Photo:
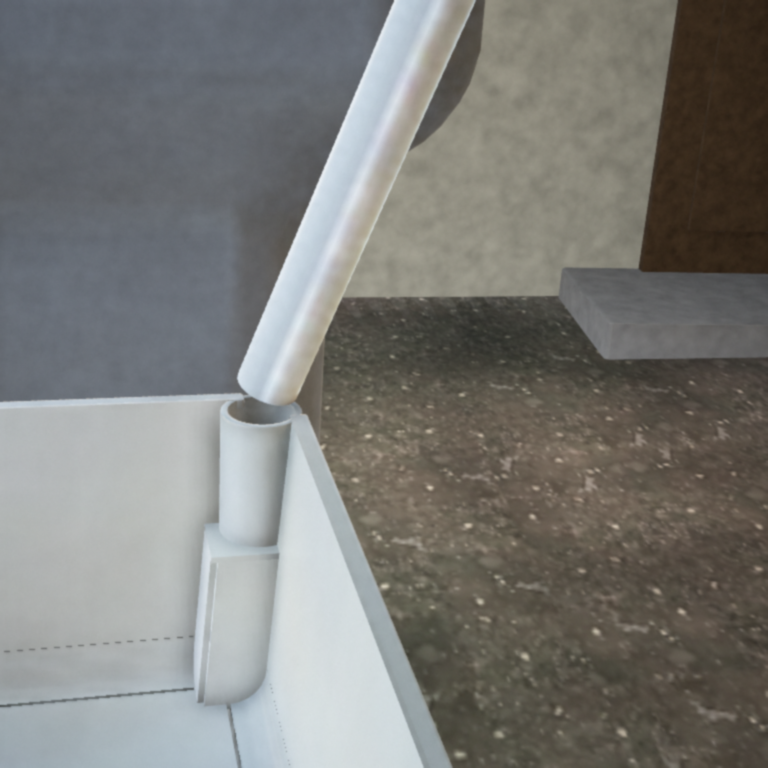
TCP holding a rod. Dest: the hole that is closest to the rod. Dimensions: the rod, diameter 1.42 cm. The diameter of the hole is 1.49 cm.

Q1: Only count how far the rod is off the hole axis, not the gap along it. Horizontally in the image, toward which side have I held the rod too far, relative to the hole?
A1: The right.
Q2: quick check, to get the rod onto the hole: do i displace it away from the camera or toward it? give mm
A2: toward the camera, 4.0 mm
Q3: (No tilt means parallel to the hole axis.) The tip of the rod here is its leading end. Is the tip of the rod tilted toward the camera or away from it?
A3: away
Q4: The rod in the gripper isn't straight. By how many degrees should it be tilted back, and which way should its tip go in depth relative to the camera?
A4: 8°, tip toward the camera
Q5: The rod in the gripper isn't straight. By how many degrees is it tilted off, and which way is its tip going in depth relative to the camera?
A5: 8°, tip away from the camera
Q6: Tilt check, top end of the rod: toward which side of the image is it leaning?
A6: Right
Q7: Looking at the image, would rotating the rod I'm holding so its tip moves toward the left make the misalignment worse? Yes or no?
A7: Yes
